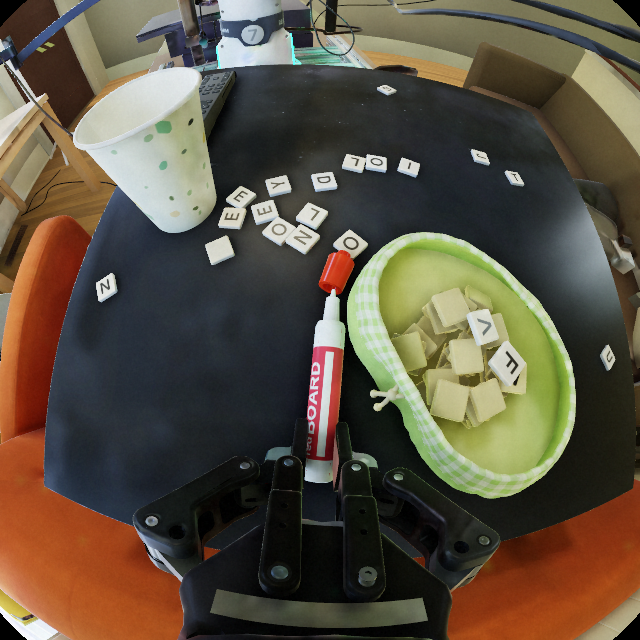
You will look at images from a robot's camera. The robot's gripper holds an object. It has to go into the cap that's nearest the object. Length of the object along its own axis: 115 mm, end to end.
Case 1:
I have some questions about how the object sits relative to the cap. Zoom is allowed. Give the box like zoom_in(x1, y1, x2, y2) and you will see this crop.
zoom_in(270, 260, 370, 360)
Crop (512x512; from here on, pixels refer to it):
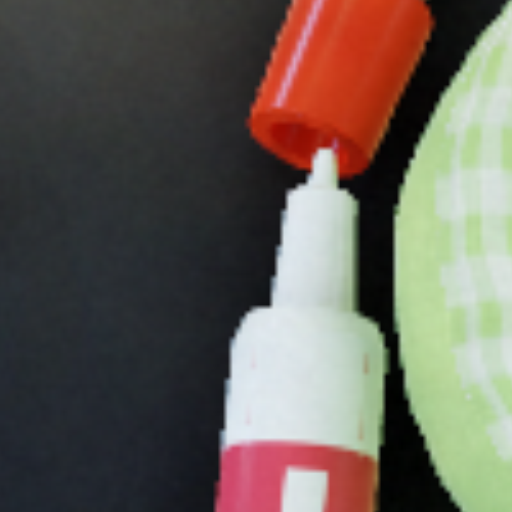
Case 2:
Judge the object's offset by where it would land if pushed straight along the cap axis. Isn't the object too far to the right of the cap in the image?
Yes
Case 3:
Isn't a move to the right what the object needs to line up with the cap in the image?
No
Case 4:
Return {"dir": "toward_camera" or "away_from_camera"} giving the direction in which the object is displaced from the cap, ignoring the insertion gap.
{"dir": "toward_camera"}
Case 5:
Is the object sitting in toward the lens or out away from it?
in
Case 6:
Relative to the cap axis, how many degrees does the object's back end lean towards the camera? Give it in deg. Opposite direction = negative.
-0.3
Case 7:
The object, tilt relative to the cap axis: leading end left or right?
Left
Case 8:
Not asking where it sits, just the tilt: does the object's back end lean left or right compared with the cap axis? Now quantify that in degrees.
Right, 16.2°
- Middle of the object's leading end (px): (325, 151)
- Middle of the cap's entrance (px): (308, 144)
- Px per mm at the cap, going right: 7.9
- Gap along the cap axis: 3 mm
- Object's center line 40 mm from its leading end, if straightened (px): (204, 449)
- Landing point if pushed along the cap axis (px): (334, 130)
